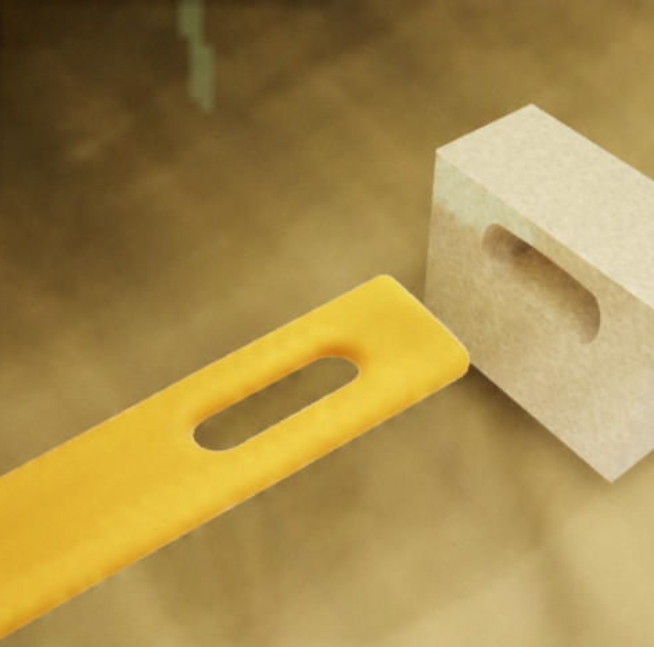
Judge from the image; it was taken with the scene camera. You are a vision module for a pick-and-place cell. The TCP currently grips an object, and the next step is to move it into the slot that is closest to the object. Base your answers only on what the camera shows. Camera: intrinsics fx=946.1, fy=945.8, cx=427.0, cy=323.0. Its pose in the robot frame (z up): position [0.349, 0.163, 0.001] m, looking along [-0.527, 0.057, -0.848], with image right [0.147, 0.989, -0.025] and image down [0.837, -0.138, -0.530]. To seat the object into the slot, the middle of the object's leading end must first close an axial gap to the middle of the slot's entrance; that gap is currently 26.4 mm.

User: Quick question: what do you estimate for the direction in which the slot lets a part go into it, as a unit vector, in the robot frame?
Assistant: [-0.52, 0.83, -0.20]

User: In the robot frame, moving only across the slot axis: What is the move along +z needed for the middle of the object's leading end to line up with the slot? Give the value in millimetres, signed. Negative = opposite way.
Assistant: -8

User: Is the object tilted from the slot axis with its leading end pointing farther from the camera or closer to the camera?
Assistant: Closer

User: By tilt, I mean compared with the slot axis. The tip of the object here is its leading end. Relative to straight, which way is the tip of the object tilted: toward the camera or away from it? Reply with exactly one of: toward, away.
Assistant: toward

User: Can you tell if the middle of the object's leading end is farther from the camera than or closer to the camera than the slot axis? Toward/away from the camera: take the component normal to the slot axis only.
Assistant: Closer

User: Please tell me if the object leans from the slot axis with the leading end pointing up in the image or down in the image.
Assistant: Down

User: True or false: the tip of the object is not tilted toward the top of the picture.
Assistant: True

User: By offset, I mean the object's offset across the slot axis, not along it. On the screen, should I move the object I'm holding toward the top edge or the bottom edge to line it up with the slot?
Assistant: bottom

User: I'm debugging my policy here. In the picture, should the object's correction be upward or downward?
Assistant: Downward

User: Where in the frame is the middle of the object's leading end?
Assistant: x=429, y=317

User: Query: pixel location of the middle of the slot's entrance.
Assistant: x=538, y=281

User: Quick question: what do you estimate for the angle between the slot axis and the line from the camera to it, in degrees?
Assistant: 53°

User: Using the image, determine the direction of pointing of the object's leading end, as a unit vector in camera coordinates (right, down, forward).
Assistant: [0.79, -0.42, 0.45]

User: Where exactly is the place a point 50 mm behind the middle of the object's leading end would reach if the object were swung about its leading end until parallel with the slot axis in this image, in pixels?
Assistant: x=142, y=488

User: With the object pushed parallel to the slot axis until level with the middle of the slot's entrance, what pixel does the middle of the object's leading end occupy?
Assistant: x=546, y=248
